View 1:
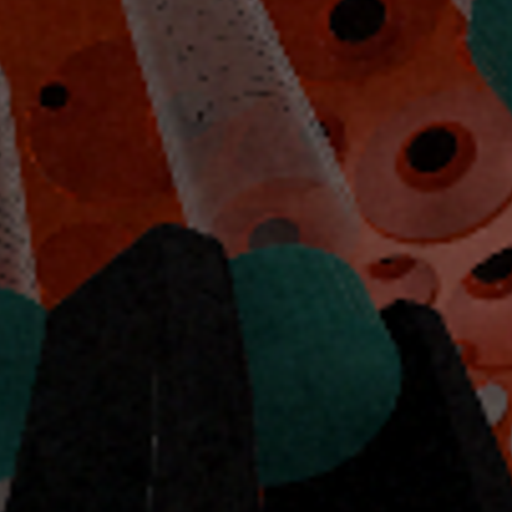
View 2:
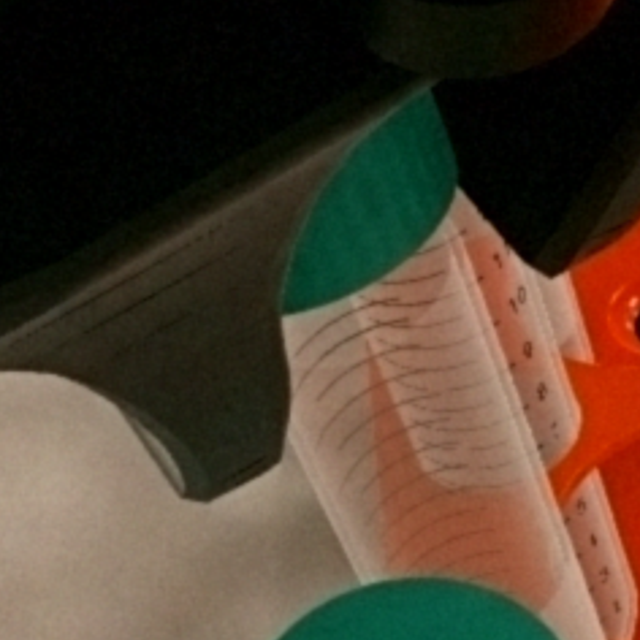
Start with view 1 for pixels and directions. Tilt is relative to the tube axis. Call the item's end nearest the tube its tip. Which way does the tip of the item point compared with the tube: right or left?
Left
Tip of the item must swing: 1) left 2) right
2
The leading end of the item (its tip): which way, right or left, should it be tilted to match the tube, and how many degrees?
Right, 5°
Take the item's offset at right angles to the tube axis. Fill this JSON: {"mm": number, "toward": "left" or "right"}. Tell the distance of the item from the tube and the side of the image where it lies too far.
{"mm": 4.6, "toward": "left"}
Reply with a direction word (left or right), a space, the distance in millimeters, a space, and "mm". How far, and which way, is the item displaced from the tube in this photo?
left 4.6 mm
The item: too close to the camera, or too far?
Too far
